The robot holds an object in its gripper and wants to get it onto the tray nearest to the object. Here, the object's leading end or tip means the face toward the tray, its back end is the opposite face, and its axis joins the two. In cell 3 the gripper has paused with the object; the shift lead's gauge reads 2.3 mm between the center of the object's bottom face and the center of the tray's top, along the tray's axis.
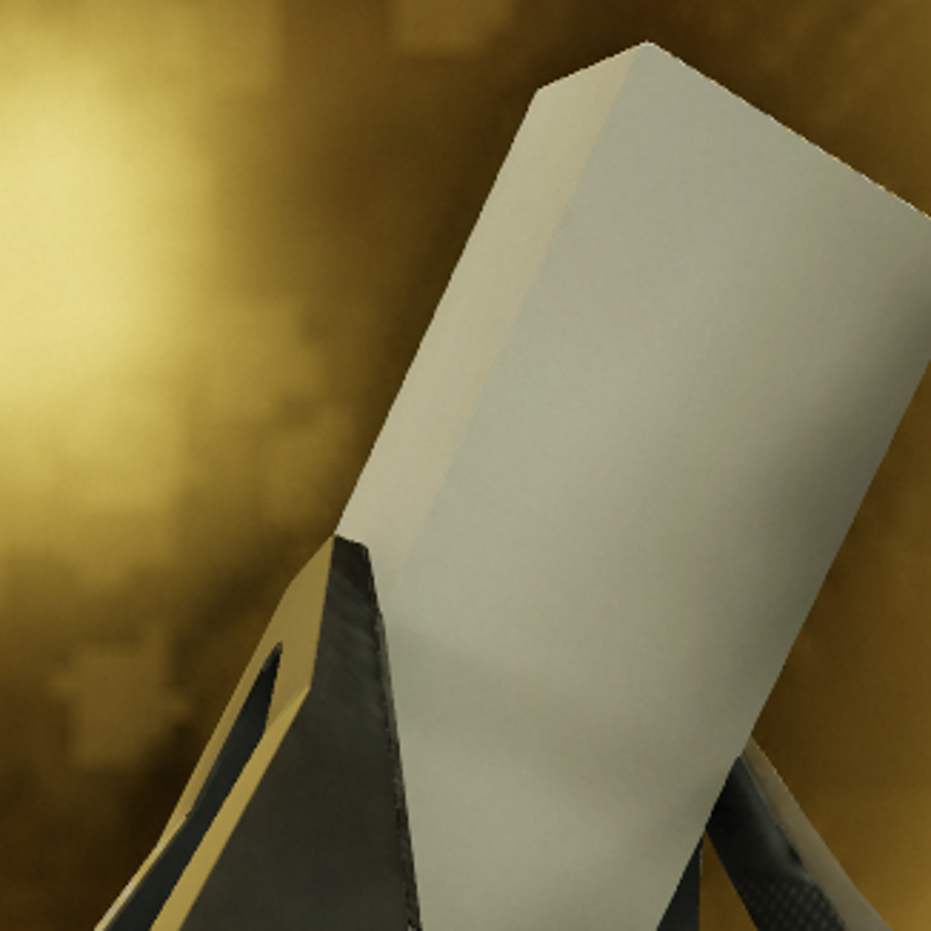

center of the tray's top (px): (444, 442)
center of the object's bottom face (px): (535, 507)
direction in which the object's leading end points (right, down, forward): [-0.34, -0.16, 0.93]
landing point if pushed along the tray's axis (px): (529, 505)
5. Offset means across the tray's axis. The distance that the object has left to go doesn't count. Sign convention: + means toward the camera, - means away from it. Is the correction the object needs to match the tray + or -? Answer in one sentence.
The correction is +.
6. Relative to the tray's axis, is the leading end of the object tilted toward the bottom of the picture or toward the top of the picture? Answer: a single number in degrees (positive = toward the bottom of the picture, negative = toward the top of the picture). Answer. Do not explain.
-1
